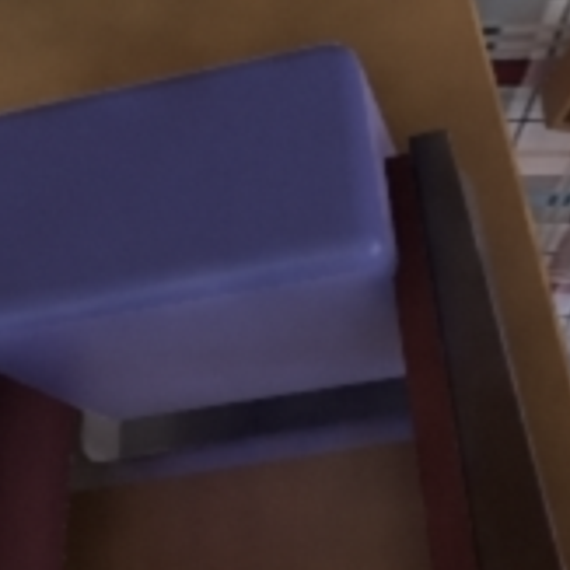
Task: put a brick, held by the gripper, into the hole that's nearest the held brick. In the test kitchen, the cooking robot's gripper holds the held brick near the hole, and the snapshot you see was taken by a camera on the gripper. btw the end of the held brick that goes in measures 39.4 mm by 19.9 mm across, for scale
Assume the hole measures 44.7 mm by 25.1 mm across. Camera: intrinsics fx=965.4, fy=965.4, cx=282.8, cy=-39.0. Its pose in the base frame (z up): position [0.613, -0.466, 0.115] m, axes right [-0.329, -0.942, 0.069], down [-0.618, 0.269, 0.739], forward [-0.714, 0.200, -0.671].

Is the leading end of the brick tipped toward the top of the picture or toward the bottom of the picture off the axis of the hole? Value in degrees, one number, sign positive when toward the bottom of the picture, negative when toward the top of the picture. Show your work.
Leading end at (264,309)
30 mm back along its center line: (176,222)
If it were straight, that would be at (178,187)
The difference has a component of 33.6 px toward the bottom of the picture
At about 10.05 px/mm, that's 33.6 / 10.05 = 3.3 mm
Its back end leans asin(3.3 / 30) = 6° that way, so its leading end points toward the top of the picture
Answer: -6
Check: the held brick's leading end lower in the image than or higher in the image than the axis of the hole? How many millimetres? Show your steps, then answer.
Leading end at (264,309), hole at (265,319)
Gap along the axis ≈ 2.3 mm
Pushed straight in, it lands at (270,316)
Its miss has a component of 2.9 px toward the top of the picture
Scale that way ≈ 8.51 px/mm
Offset = 2.9 / 8.51 = 0.3 mm
Answer: 0.3 mm higher
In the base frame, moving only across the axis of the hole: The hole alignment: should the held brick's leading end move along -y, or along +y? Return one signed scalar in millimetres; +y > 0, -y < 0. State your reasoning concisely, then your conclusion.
Move right ≈ -0.5 mm, along [-0.08, -0.99, 0.07]
Move toward the bottom of the picture ≈ 0.3 mm, along [0.01, 0.07, 1.00]
y: -0.5 × -0.99 + 0.3 × 0.07 = 0.5 mm
Answer: +0.5
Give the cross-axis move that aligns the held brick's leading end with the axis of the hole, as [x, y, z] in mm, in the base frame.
[0.0, 0.6, 0.3]
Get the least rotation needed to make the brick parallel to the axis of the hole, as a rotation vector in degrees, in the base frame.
[0, 6, 0]
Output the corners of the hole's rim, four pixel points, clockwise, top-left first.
(93,253), (435,187), (477,401), (79,465)
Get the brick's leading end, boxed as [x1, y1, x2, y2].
[106, 198, 447, 425]
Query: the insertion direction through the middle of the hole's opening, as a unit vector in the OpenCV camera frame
[0.25, 0.64, 0.73]
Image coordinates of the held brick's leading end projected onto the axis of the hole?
(260,312)
